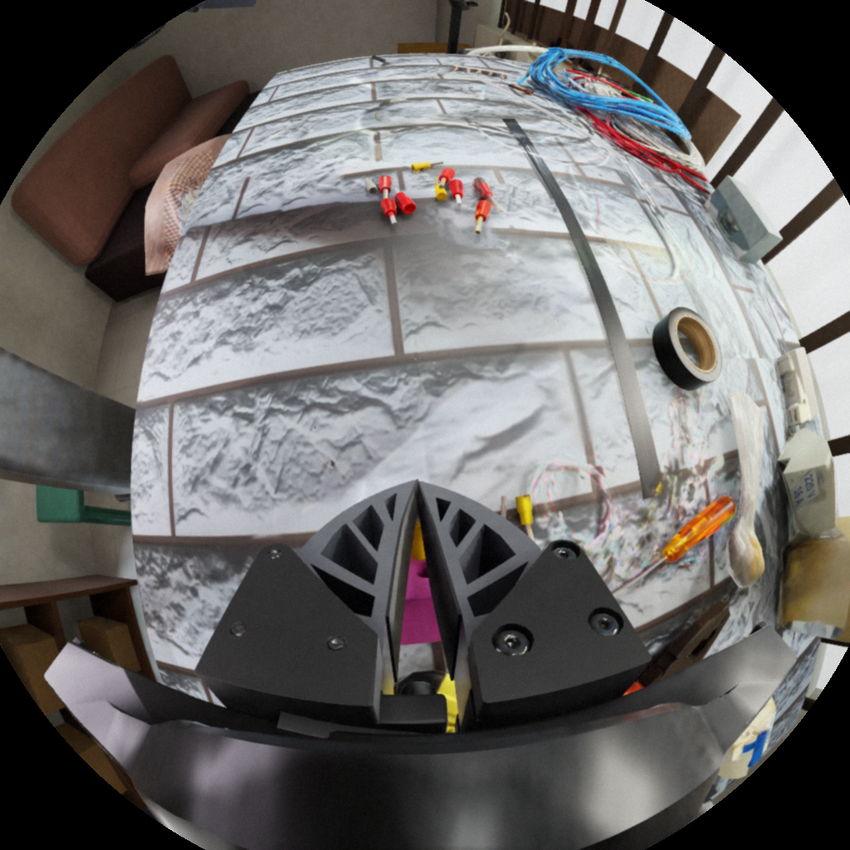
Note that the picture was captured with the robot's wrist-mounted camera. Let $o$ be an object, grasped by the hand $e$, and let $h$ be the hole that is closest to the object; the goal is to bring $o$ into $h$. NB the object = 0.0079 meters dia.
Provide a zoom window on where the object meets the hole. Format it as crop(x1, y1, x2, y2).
crop(370, 480, 480, 590)
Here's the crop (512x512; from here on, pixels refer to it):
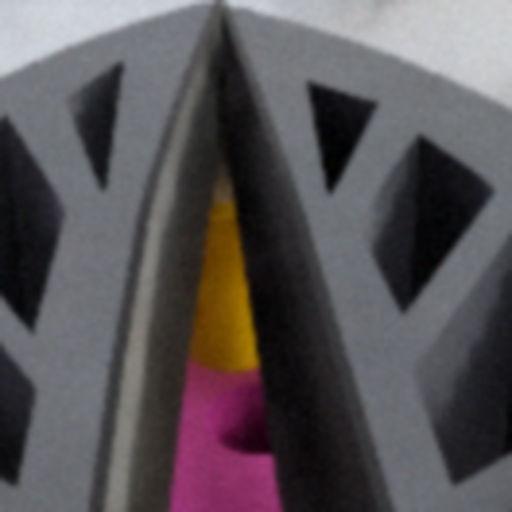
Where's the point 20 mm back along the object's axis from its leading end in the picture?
(220, 150)
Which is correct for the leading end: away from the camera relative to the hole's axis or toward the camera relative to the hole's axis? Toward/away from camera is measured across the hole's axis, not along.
away
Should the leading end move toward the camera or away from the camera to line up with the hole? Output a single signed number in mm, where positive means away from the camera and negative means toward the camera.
-8.8
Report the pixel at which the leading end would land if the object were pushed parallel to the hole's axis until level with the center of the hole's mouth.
(232, 351)
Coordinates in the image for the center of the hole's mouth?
(260, 417)
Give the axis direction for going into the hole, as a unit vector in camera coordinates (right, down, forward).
[0.03, 0.96, 0.29]
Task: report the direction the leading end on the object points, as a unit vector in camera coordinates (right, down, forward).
[0.04, 0.96, 0.29]
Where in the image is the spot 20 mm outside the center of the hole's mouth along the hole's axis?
(253, 219)
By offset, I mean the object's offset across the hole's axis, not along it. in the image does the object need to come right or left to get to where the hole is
right
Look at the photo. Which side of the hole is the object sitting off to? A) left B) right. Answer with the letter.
A
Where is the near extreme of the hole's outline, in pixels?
(262, 454)
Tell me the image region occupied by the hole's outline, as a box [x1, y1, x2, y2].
[205, 382, 316, 454]
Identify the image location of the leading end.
(231, 344)
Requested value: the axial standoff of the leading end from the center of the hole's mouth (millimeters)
0.8 mm
